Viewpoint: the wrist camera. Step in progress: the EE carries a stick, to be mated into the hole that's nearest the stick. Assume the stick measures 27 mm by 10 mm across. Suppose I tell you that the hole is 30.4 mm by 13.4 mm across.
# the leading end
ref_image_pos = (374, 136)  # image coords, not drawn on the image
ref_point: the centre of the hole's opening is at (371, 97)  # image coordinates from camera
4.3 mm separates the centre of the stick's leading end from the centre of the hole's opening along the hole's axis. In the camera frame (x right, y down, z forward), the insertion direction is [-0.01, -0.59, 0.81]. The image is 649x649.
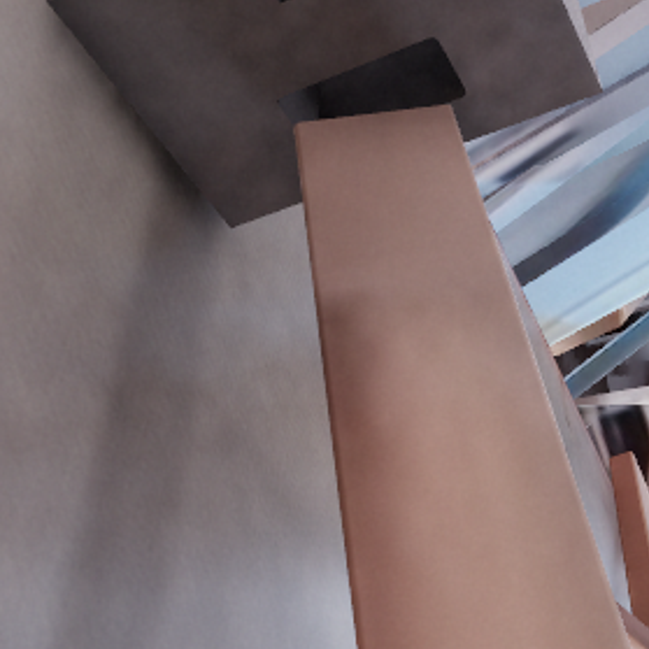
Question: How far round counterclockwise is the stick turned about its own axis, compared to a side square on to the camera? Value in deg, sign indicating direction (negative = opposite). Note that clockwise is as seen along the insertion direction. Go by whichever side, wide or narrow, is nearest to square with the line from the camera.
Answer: -7.2

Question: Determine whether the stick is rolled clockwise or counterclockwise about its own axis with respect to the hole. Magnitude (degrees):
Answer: 24.4° clockwise

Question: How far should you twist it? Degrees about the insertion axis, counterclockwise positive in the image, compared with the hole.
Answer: +24.4

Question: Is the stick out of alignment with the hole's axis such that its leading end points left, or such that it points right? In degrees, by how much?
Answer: 9.9° left

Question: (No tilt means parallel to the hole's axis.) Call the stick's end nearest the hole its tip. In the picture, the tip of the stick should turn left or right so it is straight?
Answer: right

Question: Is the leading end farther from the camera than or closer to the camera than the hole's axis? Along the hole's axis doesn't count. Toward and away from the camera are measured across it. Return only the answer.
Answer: Farther

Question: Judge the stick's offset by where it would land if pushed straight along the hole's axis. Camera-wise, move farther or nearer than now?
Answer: Nearer

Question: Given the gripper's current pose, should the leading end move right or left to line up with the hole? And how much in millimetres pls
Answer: 0.9 mm left

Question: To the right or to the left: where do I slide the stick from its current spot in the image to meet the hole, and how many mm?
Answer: To the left, 0.9 mm
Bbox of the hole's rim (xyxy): [274, 35, 468, 153]
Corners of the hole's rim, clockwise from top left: (274, 99), (435, 35), (468, 95), (312, 153)
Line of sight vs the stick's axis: 40.7°
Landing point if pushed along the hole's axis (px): (375, 120)
